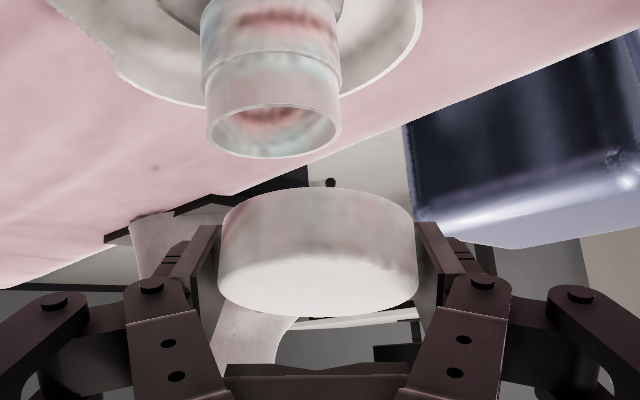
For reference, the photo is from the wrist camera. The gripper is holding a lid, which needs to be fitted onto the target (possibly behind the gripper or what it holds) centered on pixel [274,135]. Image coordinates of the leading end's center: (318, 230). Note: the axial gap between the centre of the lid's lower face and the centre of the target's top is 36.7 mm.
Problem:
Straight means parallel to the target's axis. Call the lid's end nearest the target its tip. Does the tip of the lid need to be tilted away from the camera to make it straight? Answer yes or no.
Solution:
no
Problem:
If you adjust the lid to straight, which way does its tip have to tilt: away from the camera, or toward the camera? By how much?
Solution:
Toward the camera, 11 degrees
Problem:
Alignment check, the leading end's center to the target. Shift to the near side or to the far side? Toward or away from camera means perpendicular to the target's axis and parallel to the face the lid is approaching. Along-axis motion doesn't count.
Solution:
far side
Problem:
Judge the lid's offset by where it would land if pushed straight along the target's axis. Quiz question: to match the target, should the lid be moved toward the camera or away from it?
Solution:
Away from it
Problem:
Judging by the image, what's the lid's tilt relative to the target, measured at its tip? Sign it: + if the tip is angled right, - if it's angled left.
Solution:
5°
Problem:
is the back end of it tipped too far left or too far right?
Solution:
left
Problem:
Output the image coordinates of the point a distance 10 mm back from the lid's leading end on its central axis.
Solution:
(318, 262)
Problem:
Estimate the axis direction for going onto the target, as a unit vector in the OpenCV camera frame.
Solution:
[-0.07, -0.96, 0.27]
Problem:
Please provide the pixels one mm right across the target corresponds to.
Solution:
3.0
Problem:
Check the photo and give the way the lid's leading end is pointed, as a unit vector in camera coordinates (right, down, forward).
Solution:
[0.00, -0.89, 0.45]
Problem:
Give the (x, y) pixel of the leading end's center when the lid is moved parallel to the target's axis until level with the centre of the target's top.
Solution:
(309, 116)
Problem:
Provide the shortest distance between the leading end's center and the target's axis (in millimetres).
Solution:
18 mm
